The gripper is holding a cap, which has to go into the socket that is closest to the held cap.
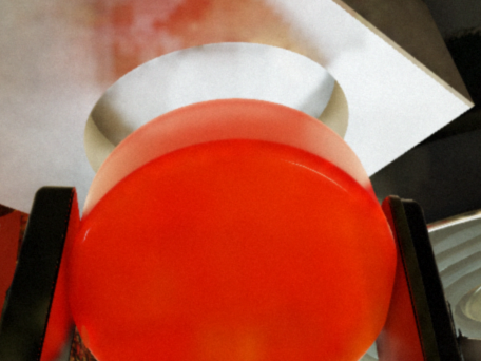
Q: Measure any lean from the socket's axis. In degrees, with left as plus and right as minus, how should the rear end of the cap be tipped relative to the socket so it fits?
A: -2°

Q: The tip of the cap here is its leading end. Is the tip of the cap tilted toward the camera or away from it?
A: away
